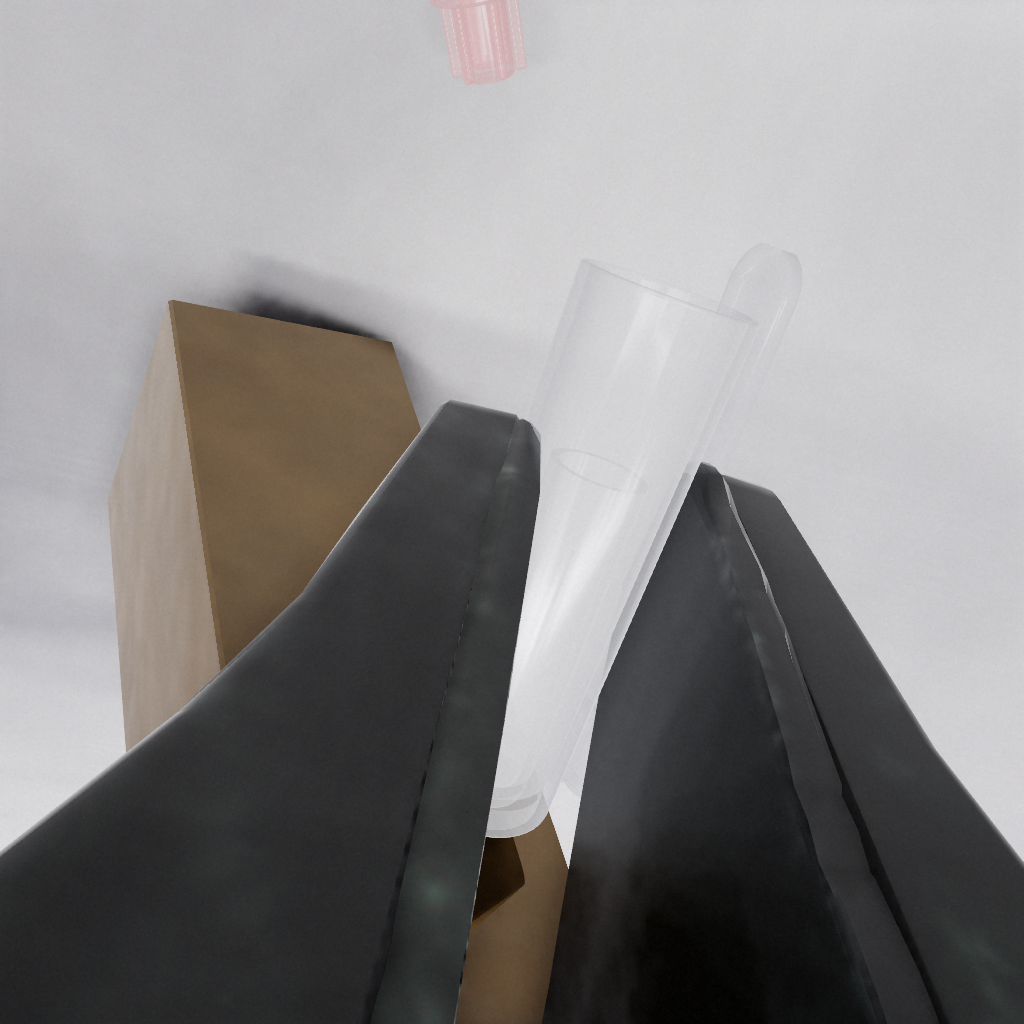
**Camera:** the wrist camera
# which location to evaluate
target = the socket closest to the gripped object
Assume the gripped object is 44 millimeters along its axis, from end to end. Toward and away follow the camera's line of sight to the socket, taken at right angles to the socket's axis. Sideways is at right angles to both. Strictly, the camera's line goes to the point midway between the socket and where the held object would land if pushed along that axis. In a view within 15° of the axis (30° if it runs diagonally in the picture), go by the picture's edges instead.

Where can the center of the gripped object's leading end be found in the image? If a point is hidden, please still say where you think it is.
(496,781)
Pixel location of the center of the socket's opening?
(432,862)
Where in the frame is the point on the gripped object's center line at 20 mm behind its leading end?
(583,562)
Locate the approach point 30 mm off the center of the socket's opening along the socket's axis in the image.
(618,704)
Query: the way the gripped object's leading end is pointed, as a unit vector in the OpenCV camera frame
[-0.31, 0.88, 0.35]
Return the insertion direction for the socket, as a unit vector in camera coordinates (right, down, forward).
[-0.48, 0.61, 0.63]
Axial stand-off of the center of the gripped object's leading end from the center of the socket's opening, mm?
15.0 mm
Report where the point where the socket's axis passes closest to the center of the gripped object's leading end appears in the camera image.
(512,794)
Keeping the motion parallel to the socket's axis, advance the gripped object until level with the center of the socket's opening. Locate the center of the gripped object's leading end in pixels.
(418,851)
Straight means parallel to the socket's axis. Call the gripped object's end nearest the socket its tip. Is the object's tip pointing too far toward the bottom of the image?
Yes
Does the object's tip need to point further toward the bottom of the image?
No
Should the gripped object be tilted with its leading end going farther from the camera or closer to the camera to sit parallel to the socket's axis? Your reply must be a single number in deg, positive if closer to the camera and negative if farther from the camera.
-12
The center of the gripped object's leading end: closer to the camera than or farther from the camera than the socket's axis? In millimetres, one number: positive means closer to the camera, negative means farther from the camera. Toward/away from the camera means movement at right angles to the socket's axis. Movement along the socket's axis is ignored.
0.4
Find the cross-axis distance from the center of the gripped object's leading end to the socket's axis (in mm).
1.6
